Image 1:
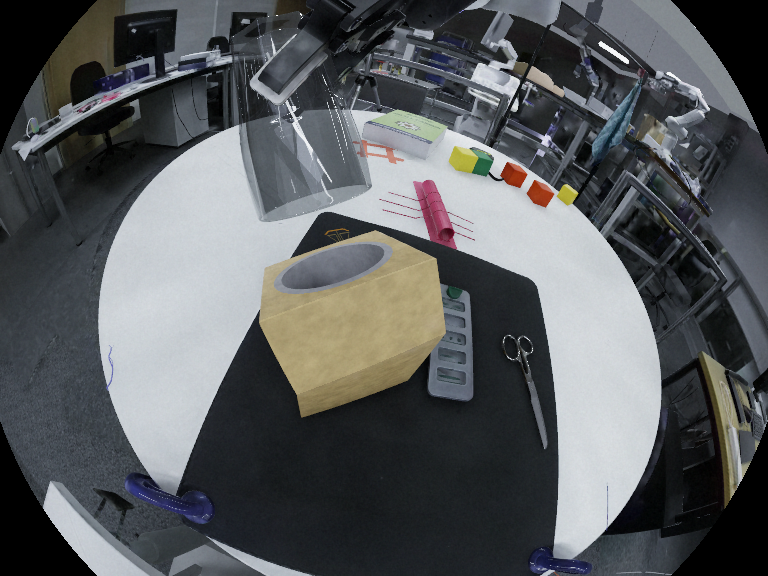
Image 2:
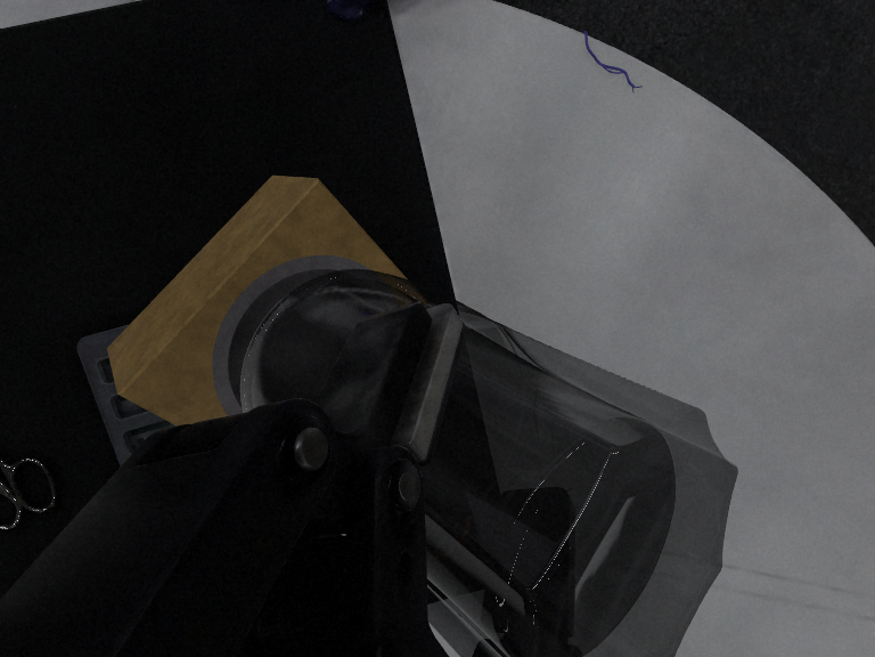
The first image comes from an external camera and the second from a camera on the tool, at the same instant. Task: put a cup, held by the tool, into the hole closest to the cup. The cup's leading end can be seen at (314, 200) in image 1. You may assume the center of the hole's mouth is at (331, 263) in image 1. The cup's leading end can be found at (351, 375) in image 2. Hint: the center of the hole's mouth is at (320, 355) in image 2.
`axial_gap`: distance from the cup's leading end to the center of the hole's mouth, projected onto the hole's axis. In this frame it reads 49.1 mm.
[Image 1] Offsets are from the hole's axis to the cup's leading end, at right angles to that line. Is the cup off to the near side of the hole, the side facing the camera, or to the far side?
near
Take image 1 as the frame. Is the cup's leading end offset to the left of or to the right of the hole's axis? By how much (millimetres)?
1 mm right
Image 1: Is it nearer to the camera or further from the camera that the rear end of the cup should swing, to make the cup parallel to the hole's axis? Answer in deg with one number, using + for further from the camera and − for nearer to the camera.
3.8
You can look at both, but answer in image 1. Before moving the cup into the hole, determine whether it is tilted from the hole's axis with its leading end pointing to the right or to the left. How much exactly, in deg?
0.4 deg right
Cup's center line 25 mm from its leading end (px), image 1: (304, 164)
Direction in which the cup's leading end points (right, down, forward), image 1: [0.20, 0.85, 0.49]
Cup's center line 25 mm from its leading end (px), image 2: (383, 397)
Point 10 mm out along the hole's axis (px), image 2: (329, 362)
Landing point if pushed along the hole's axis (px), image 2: (301, 338)
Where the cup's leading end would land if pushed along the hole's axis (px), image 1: (334, 268)
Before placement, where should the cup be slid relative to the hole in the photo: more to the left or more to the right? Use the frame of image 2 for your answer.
It should be slid more to the right.
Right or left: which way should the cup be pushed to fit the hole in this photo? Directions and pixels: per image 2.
It should be pushed to the right.
